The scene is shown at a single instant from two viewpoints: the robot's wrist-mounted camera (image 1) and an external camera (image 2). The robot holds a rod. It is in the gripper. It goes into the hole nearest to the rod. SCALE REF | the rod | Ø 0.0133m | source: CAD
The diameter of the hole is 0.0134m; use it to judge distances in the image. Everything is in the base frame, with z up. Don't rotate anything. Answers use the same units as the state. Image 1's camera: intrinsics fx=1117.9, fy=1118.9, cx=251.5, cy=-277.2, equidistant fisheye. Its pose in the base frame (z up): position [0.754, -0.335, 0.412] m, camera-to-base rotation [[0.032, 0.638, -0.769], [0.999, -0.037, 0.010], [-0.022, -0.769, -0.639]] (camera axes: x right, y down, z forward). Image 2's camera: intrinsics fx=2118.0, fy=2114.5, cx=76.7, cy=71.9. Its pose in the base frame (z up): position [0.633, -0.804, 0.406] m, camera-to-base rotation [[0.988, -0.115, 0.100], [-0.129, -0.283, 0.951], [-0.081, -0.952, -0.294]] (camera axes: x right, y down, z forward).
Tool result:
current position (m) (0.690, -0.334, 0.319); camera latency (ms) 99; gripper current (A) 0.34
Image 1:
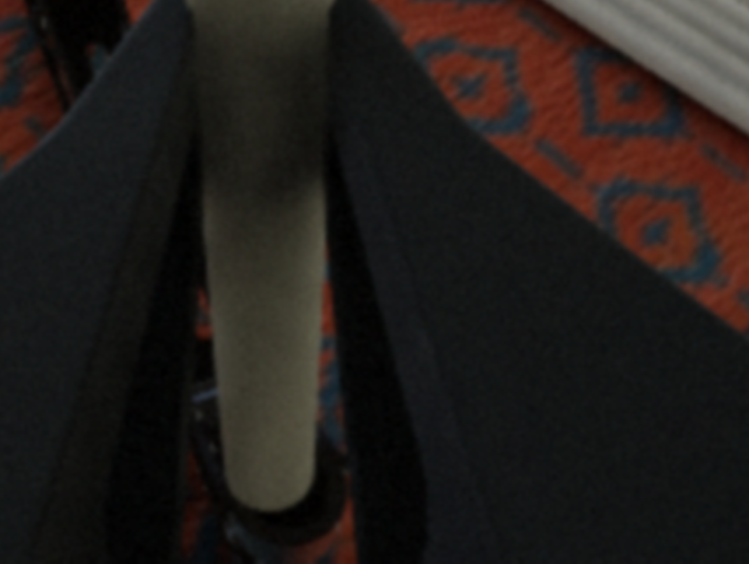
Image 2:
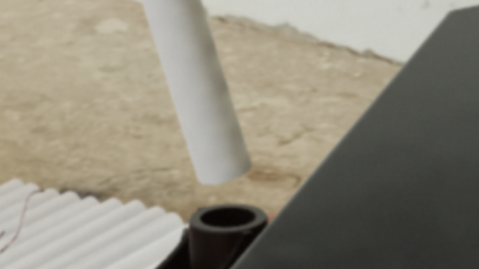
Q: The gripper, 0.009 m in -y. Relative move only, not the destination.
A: (0.000, -0.009, 0.000)
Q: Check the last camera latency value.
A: 99 ms
